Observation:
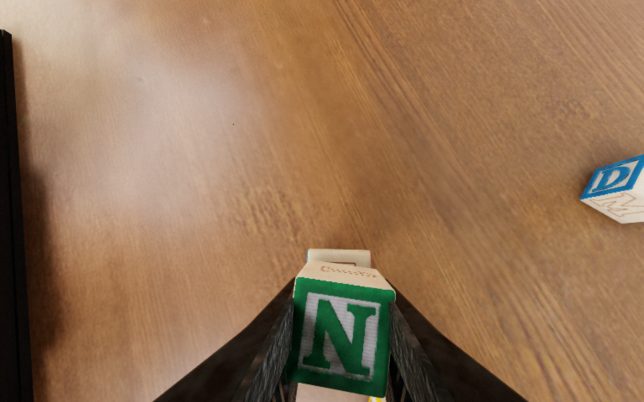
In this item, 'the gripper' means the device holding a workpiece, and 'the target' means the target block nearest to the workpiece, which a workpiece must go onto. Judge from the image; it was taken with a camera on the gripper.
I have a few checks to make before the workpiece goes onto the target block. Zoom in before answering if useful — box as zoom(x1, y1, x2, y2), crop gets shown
zoom(250, 210, 410, 370)
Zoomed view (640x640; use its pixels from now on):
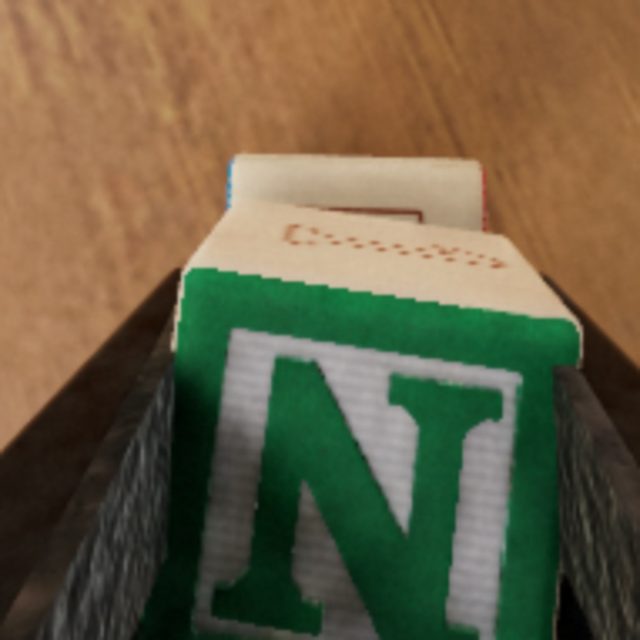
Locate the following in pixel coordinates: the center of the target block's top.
(354, 293)
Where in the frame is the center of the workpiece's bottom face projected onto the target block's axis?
(354, 300)
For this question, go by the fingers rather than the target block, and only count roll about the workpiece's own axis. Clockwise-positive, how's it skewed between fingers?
+7°
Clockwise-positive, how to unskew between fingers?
-7°
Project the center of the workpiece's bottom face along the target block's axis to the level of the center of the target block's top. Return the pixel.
(353, 349)
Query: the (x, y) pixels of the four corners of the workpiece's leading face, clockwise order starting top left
(233, 194), (512, 234), (482, 531), (195, 482)
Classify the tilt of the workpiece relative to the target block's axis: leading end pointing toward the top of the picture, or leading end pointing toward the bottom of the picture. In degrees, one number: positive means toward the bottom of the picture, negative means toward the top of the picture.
-7
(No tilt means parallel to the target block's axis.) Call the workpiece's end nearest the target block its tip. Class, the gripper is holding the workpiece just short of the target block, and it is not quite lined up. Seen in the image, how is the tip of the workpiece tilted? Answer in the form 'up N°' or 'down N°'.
up 7°
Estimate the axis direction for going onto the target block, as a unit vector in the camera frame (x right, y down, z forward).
[0.07, 0.22, 0.97]
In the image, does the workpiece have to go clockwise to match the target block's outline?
No.
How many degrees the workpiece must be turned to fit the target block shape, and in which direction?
6° counterclockwise
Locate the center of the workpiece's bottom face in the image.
(354, 358)
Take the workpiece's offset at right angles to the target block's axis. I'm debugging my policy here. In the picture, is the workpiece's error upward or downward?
Downward
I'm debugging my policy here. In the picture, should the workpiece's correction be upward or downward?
Upward
